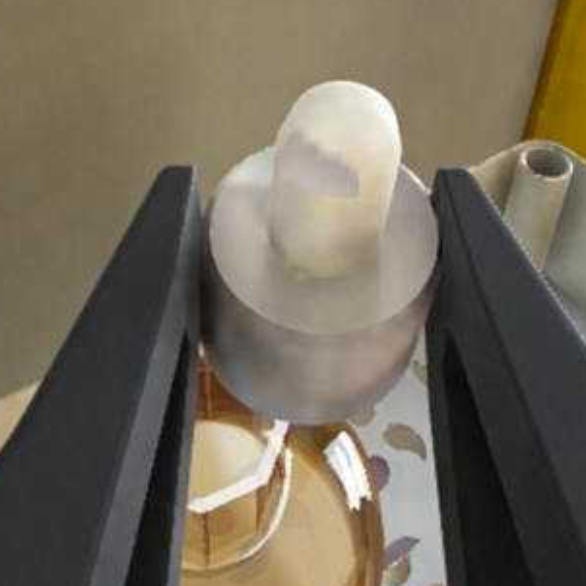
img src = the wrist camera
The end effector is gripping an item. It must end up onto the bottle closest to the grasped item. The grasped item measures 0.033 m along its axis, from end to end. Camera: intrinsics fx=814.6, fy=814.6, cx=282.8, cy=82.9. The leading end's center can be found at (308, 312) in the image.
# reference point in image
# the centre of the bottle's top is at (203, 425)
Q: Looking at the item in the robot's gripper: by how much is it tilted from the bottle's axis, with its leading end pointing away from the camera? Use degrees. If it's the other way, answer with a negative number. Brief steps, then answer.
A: Leading end at (308, 312)
30 mm back along its center line: (317, 145)
If it were straight, that would be at (324, 94)
The difference has a component of 44.7 px nearer to the camera
At about 7.21 px/mm, that's 44.7 / 7.21 = 6.2 mm
Its top leans asin(6.2 / 30) = 12° that way, so its leading end points further from the camera
Answer: 12
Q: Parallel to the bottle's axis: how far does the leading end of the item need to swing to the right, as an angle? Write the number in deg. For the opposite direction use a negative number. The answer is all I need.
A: -2
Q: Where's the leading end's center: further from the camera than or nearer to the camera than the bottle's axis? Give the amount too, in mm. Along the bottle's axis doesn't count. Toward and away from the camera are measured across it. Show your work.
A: Leading end at (308, 312), bottle at (203, 425)
Gap along the axis ≈ 15.3 mm
Pushed straight on, it lands at (302, 393)
Its miss has a component of 31.2 px further from the camera
Scale that way ≈ 7.61 px/mm
Offset = 31.2 / 7.61 = 4.1 mm
Answer: further, 4.1 mm
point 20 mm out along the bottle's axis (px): (198, 314)
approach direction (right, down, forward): [-0.03, 0.81, 0.58]
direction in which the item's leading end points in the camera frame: [0.00, 0.67, 0.74]
